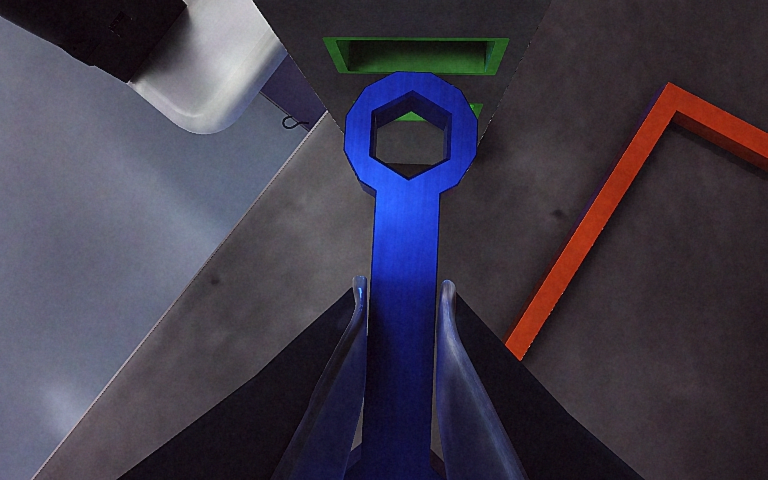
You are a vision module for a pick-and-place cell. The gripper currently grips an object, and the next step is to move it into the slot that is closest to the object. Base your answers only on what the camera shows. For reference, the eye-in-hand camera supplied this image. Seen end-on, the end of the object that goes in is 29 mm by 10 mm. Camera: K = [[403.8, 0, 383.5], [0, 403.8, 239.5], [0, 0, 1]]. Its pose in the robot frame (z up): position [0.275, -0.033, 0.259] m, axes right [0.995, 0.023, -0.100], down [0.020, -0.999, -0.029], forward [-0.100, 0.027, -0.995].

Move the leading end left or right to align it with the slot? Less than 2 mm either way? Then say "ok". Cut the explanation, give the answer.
ok
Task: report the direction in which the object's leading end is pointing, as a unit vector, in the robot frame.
[0.02, 1.00, -0.07]
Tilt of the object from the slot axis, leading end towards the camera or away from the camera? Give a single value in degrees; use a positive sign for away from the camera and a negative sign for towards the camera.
4
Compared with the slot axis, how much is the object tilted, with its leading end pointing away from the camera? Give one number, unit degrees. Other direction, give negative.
4
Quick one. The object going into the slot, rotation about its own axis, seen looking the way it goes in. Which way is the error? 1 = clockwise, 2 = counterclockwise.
1
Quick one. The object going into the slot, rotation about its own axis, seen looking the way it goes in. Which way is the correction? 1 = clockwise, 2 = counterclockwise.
2
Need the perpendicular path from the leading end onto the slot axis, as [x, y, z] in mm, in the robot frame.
[0.1, 0.0, 0.2]
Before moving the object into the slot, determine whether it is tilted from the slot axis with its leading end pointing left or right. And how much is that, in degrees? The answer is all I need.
0°
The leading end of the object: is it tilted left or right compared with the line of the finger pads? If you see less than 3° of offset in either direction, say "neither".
neither
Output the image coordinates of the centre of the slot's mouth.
(414, 57)
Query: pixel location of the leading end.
(412, 82)
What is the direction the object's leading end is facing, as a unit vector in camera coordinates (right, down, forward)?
[0.05, -0.99, 0.09]
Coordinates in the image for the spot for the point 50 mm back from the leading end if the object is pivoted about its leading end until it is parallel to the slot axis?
(400, 297)
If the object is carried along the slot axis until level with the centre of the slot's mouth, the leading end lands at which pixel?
(414, 58)
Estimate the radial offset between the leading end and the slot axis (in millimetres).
0.2 mm
